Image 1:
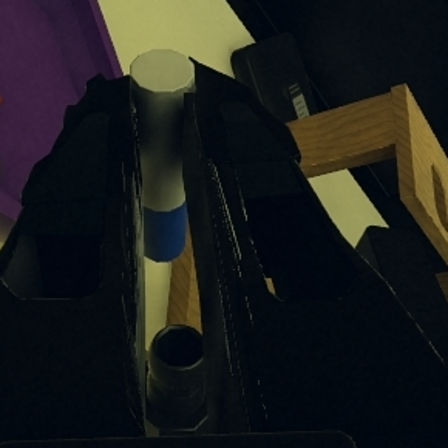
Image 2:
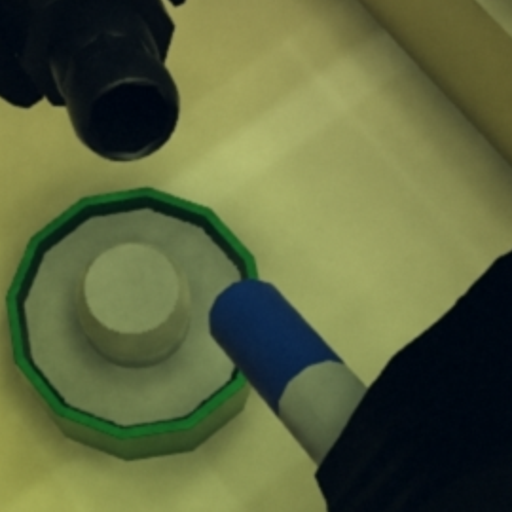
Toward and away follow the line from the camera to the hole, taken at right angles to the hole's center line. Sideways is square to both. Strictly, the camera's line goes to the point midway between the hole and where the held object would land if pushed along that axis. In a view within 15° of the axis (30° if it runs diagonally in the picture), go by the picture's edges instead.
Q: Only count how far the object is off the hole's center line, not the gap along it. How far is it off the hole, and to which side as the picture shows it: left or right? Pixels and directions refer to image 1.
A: 5 mm to the left

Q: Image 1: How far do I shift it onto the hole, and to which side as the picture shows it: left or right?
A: 5 mm to the right

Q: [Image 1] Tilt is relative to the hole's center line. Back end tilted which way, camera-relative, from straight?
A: Toward the camera.

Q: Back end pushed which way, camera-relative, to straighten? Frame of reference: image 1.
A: Away from the camera.

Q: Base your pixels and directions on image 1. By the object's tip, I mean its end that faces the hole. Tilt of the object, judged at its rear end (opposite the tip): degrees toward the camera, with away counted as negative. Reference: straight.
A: 11°

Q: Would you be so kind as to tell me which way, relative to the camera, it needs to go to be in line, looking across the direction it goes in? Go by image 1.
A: Away from the camera

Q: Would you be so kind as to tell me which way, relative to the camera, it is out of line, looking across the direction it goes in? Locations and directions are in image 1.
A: Toward the camera

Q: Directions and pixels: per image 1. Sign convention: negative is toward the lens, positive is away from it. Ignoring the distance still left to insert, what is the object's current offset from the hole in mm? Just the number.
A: -2
